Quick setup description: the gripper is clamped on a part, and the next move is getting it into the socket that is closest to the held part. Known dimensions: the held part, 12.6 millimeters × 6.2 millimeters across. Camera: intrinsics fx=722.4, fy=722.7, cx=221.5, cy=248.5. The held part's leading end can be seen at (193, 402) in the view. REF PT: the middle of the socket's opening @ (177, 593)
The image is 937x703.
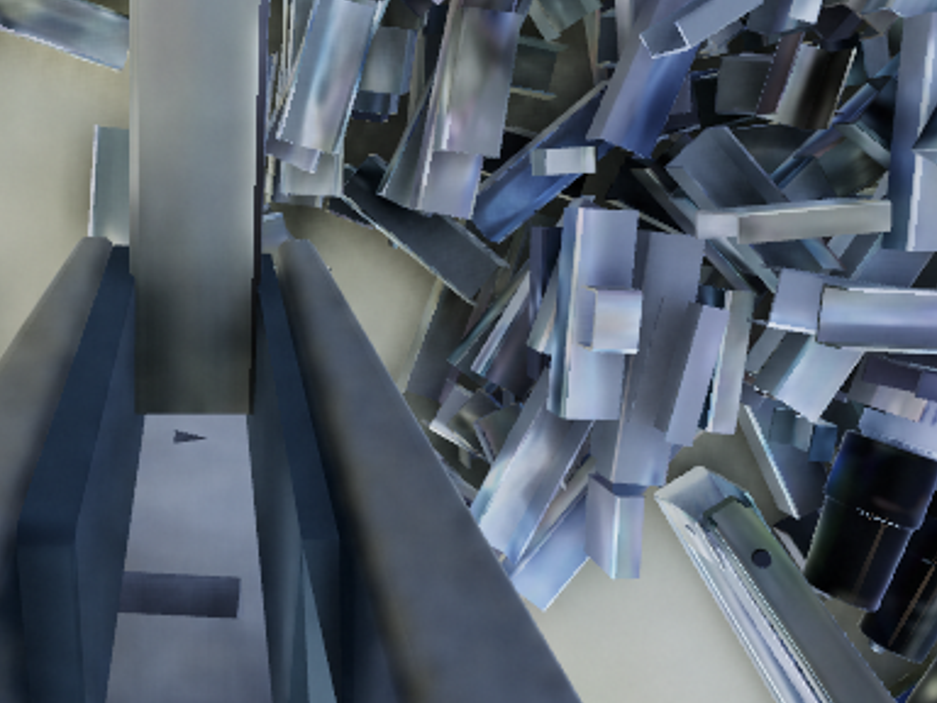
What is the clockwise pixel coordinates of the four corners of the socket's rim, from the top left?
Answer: (116, 570), (240, 577), (245, 619), (107, 612)
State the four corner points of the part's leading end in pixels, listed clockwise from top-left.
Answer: (133, 391), (252, 392), (258, 414), (128, 414)
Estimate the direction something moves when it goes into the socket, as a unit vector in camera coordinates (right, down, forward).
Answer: [-0.08, 0.99, 0.09]
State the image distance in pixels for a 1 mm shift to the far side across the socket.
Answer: 5.2
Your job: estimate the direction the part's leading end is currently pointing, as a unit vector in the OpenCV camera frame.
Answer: [-0.02, 0.99, 0.15]
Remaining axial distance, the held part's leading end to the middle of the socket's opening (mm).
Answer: 23 mm
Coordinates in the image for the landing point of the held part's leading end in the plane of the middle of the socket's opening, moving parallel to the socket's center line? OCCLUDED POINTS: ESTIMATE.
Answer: (177, 614)
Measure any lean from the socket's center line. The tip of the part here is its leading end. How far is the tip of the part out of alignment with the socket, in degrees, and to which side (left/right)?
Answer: 3 degrees, right
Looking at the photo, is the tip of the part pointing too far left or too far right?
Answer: It's pointing too far right.
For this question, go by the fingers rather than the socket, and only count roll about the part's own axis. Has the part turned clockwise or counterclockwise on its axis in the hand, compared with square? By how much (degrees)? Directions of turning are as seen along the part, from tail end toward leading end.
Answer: 1° counterclockwise
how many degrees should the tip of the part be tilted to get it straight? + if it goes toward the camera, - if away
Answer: +4°
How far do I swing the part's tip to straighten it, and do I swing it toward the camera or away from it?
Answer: 4°, toward the camera
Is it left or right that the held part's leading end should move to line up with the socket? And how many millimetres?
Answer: 0 mm
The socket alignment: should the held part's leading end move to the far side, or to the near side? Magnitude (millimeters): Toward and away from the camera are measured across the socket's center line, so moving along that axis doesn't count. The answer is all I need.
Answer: 4 mm to the far side
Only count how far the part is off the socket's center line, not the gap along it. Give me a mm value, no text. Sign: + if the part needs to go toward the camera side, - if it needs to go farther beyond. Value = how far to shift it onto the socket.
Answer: -4
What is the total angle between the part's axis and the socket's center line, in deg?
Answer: 5
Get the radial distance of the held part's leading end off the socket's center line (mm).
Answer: 4
